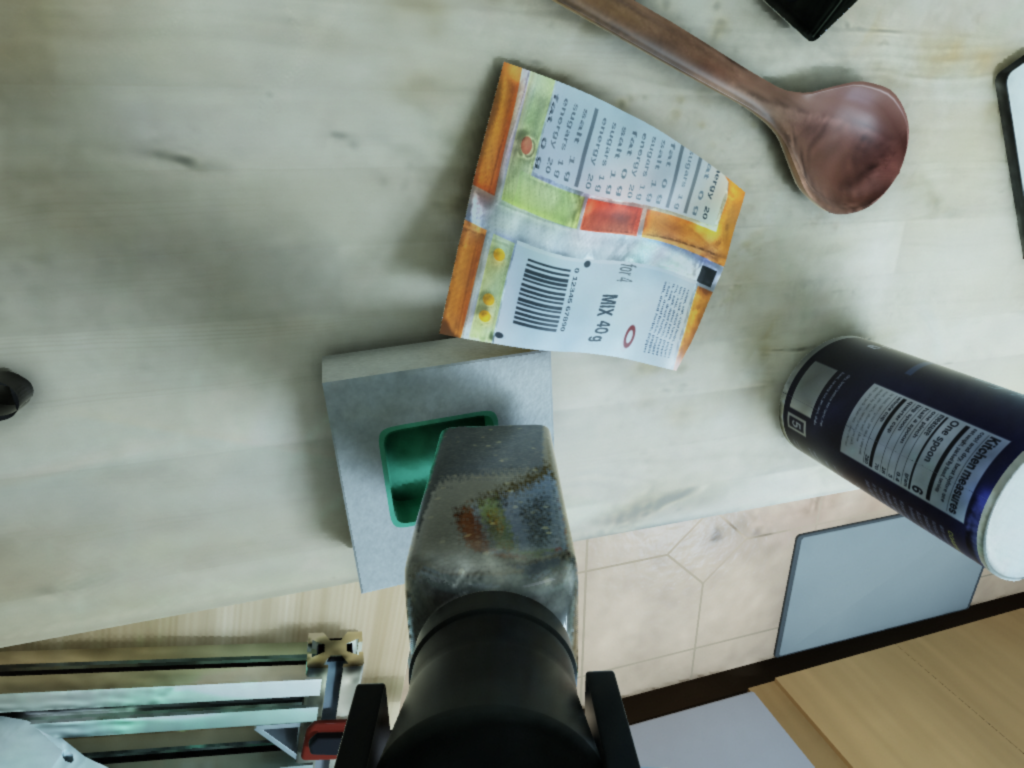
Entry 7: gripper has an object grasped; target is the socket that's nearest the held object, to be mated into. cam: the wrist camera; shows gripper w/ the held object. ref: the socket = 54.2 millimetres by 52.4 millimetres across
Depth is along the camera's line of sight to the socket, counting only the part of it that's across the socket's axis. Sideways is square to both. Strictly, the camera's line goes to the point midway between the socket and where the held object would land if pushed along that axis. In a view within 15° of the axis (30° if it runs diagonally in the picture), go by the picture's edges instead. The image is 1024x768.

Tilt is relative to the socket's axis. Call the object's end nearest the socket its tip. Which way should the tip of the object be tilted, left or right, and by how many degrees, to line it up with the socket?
Left, 13 degrees
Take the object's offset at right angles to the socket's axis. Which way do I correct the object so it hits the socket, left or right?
left
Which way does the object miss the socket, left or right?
right
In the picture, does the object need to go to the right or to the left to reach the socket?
It needs to go to the left.
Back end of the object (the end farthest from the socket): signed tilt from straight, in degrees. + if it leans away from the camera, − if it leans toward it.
-10°
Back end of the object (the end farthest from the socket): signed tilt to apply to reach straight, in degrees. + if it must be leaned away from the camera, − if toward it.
10°
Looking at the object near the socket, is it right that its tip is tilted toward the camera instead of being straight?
No
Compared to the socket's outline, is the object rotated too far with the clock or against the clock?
with
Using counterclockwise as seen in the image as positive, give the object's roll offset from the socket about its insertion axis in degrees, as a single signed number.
-2
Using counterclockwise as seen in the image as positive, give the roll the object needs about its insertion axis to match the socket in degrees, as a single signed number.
2
